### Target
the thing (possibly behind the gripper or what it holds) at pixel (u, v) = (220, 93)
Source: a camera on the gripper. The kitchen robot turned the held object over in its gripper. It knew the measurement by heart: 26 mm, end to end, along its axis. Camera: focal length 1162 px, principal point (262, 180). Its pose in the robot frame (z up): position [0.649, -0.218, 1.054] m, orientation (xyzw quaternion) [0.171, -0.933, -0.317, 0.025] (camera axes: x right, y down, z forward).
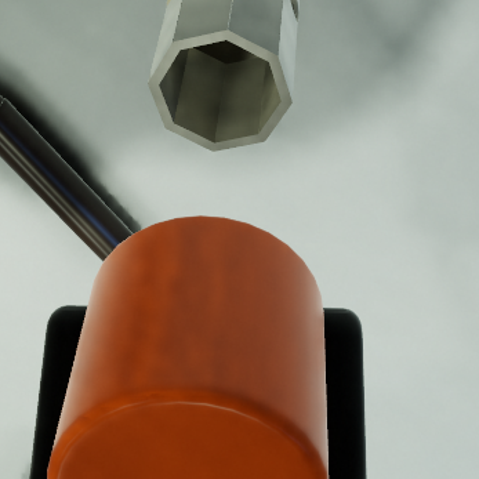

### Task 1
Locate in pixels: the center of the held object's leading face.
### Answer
(207, 307)
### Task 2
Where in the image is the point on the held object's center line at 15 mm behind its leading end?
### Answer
(196, 407)
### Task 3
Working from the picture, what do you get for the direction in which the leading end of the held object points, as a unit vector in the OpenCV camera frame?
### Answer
[0.03, -0.53, 0.85]
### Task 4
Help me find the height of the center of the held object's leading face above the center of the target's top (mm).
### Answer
40.7
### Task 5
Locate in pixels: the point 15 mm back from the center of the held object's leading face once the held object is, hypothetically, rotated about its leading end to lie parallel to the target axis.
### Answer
(191, 416)
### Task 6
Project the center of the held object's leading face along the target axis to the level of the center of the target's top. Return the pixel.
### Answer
(237, 97)
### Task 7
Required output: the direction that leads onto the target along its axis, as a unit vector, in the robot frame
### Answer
[0.00, 0.00, -1.00]
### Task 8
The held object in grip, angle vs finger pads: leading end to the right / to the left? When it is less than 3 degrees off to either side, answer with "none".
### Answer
none
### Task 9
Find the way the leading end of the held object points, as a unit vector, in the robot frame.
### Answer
[0.01, 0.09, -1.00]
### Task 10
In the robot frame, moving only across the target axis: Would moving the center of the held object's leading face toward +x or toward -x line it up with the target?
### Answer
+x
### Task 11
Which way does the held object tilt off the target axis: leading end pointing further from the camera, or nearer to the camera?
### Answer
further
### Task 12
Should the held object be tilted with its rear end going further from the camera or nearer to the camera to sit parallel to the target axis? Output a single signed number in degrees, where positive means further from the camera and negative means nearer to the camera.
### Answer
+5.0
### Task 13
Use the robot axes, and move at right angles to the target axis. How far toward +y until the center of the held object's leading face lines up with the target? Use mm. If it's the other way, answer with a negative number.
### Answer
+0.2
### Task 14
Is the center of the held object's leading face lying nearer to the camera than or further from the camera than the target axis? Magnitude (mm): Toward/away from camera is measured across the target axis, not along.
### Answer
0.2 mm further
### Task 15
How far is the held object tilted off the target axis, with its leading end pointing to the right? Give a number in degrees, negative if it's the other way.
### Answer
-1.3
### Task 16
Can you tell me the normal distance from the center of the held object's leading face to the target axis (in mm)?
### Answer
2.3
